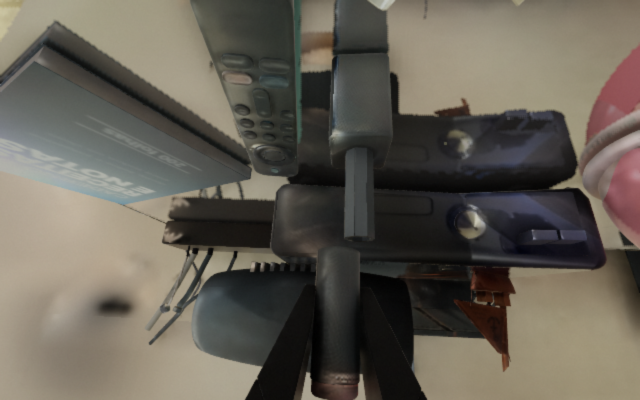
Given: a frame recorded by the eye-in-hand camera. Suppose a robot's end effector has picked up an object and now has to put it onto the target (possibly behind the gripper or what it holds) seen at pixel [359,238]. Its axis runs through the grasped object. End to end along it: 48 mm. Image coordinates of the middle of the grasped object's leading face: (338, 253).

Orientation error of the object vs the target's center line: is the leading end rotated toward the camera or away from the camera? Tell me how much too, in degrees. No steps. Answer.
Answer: Away, 9°
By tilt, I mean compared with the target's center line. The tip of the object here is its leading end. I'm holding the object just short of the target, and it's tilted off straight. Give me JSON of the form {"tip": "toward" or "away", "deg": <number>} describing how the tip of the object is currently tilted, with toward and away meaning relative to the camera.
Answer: {"tip": "away", "deg": 9}
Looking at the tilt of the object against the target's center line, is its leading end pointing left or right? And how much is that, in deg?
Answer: 0°
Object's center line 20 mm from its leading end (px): (336, 305)
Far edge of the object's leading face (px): (339, 258)
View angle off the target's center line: 79°
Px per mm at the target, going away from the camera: 0.5
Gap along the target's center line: 6.4 mm
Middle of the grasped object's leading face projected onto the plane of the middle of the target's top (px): (338, 237)
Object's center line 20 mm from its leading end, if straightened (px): (337, 306)
